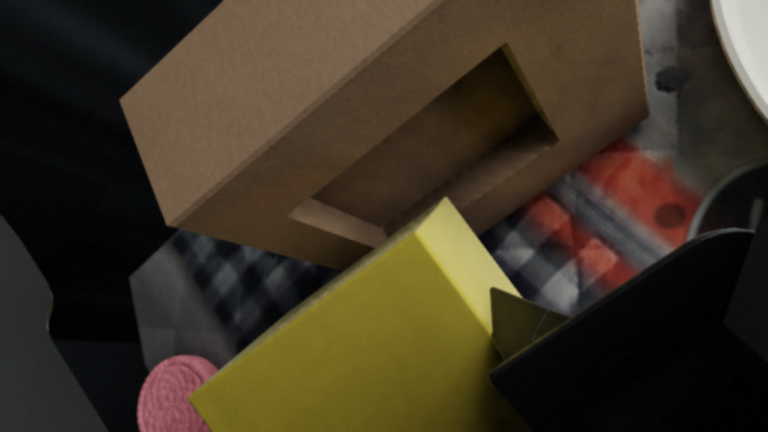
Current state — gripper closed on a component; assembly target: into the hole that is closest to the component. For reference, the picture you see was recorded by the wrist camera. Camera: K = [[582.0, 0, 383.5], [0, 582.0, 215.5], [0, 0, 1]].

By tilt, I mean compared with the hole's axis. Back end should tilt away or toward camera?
toward
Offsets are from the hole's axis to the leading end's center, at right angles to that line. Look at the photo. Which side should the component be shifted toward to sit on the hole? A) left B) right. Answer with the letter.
B
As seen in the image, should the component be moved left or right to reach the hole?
Right
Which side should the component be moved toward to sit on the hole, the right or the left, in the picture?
right
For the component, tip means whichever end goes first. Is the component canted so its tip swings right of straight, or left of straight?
Left
